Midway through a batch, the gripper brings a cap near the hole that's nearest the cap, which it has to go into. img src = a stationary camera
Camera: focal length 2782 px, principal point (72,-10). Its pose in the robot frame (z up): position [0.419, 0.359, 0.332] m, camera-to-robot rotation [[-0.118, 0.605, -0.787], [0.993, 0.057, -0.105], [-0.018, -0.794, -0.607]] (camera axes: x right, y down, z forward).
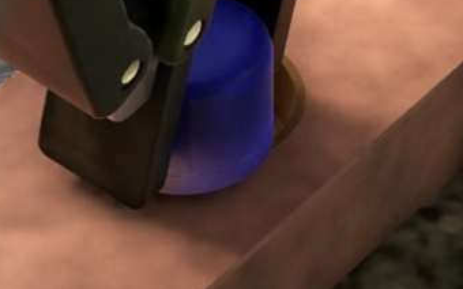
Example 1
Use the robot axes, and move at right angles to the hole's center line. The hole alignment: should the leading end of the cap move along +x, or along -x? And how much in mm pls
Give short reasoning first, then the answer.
Move right ≈ 1.4 mm, along [-0.08, 1.00, 0.00]
Move to the far side ≈ 11.7 mm, along [-1.00, -0.08, 0.00]
x: 1.4 × -0.08 + 11.7 × -1.0 = -11.8 mm
Final answer: 11.8 mm -x
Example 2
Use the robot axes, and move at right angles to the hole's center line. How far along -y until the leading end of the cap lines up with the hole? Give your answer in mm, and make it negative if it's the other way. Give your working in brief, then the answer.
Move right ≈ 1.4 mm, along [-0.08, 1.00, 0.00]
Move to the far side ≈ 11.7 mm, along [-1.00, -0.08, 0.00]
y: 1.4 × 1.0 + 11.7 × -0.08 = 0.5 mm
Final answer: -0.5
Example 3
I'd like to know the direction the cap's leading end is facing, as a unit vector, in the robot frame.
[0.00, 0.01, -1.00]
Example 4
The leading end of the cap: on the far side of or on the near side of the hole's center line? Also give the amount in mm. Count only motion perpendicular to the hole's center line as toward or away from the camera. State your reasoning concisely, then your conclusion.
Leading end at (182,135), hole at (191,94)
Gap along the axis ≈ 0.6 mm
Pushed straight in, it lands at (182,138)
Its miss has a component of 43.9 px to the near side
Scale that way ≈ 3.76 px/mm
Offset = 43.9 / 3.76 = 11.7 mm
Final answer: 11.7 mm to the near side
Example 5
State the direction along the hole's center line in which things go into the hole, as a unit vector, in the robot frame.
[0.00, 0.00, -1.00]
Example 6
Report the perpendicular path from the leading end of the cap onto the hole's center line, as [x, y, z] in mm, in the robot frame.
[-11.7, 0.5, 0.0]
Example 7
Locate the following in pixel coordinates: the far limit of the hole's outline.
(191,29)
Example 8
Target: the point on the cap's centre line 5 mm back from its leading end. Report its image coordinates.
(182,112)
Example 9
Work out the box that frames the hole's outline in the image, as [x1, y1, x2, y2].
[87, 29, 295, 162]
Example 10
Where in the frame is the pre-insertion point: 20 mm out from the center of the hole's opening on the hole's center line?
(191,2)
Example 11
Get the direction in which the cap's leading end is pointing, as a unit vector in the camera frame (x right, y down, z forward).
[0.03, 0.80, 0.61]
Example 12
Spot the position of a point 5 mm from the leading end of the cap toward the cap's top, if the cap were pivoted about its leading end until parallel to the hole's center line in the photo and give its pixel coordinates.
(182,112)
